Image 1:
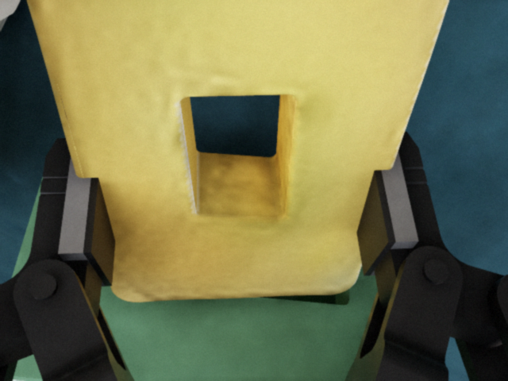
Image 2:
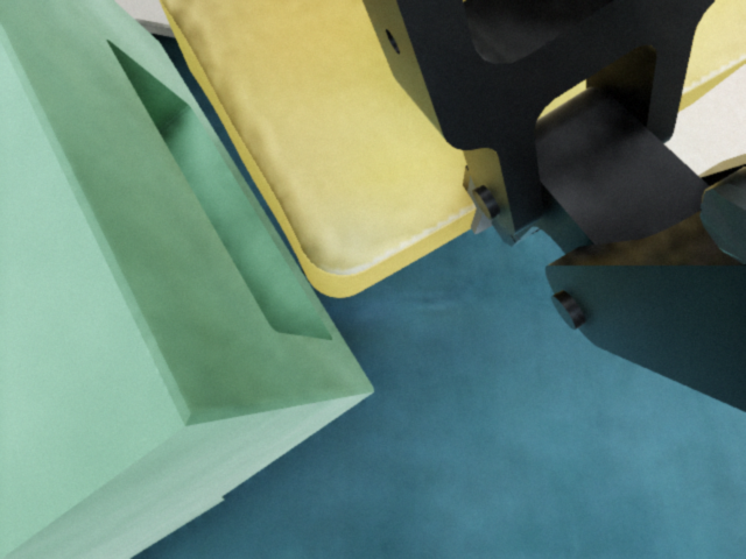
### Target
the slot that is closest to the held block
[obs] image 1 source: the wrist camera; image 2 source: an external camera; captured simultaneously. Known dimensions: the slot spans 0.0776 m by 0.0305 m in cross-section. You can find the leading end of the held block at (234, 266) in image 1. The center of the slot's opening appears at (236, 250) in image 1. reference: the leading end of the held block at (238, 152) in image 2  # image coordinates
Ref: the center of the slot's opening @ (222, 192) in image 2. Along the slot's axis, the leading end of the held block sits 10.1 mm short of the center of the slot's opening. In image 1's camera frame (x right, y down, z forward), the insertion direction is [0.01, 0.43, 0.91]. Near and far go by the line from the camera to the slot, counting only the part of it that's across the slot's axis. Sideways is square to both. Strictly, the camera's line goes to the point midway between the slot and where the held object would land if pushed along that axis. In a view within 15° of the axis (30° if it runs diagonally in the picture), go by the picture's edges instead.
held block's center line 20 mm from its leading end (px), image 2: (324, 110)

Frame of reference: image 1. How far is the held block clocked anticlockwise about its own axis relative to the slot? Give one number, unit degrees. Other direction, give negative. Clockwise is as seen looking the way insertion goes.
10

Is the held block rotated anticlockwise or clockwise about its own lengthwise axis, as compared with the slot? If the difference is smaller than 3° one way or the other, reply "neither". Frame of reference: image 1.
anticlockwise
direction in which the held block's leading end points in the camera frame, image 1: [-0.04, 0.69, 0.73]

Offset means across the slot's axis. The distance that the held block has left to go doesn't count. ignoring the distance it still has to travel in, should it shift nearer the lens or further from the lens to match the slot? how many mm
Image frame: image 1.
further from the lens, 8.7 mm

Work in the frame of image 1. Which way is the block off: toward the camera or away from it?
Toward the camera, 8.7 mm.
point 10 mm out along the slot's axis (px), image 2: (257, 165)
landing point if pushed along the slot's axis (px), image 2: (201, 182)
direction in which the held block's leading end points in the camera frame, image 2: [-0.86, 0.48, -0.18]
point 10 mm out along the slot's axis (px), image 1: (234, 240)

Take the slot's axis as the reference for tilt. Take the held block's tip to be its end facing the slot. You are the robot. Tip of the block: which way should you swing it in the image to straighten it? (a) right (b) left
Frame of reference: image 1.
a

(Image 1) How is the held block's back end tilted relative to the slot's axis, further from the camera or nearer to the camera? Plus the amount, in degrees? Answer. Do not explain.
18° further

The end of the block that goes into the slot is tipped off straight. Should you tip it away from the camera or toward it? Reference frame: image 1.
away
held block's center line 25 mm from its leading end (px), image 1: (235, 215)
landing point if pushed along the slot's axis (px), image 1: (236, 275)

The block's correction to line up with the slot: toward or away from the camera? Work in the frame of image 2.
Away

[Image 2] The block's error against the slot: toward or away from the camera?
Toward

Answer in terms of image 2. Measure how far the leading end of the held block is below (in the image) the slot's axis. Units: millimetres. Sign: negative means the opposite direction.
-4.4

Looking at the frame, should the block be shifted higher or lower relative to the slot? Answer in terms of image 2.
Lower
